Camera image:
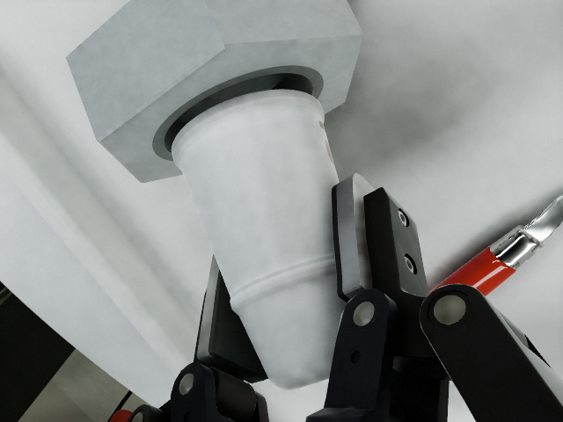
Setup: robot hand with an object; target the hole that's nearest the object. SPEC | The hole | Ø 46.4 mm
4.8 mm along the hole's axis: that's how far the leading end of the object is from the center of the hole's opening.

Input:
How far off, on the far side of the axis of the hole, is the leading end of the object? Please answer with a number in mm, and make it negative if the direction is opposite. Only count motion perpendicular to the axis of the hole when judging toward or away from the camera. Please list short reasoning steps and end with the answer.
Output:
Leading end at (248, 133), hole at (240, 118)
Gap along the axis ≈ 4.8 mm
Pushed straight in, it lands at (241, 119)
Its miss has a component of 1.2 px farther from the camera
Scale that way ≈ 1.26 px/mm
Offset = 1.2 / 1.26 = 1.0 mm
Answer: 1.0
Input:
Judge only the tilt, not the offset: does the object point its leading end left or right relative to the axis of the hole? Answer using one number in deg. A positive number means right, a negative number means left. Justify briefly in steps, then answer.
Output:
Leading end at (248, 133)
50 mm back along its center line: (301, 296)
If it were straight, that would be at (316, 292)
The difference has a component of 14.9 px left
At about 3.69 px/mm, that's 14.9 / 3.69 = 4.0 mm
Its tail end leans asin(4.0 / 50) = 5° that way, so its leading end points right
Answer: 5
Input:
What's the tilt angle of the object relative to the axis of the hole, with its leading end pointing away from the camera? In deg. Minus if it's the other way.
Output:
6
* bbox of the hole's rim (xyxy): [164, 73, 312, 156]
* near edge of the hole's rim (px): (226, 87)
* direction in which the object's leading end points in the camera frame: [-0.30, -0.91, 0.29]
